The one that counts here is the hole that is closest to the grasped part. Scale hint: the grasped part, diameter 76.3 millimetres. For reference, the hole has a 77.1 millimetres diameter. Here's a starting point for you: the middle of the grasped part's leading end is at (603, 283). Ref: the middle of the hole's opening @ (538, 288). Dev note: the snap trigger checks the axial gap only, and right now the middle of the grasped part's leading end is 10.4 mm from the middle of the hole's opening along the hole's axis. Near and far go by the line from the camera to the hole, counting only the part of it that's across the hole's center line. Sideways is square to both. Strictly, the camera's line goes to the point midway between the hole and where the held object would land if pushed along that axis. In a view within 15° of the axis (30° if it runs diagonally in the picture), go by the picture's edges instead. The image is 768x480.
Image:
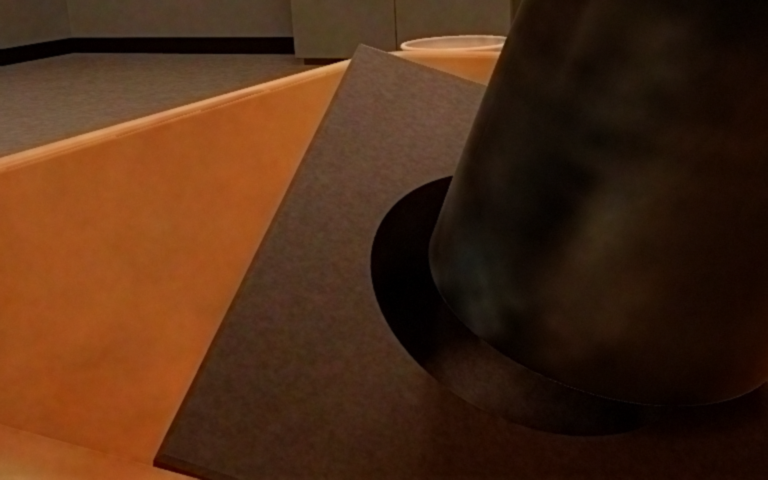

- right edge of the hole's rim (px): (698, 374)
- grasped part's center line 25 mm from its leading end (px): (637, 183)
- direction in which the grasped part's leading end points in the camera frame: [-0.14, 0.82, 0.55]
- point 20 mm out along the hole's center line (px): (570, 227)
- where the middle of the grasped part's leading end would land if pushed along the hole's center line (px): (585, 313)
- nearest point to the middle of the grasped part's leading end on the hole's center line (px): (554, 257)
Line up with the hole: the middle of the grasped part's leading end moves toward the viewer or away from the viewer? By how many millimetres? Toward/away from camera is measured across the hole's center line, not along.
0.1 mm away
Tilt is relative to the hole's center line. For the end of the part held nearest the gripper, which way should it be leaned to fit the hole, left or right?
right
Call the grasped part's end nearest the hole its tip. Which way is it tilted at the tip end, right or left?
right
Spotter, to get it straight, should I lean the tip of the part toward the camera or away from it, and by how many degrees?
Away from the camera, 9°
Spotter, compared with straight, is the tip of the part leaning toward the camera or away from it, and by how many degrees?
Toward the camera, 9°
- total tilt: 13 degrees
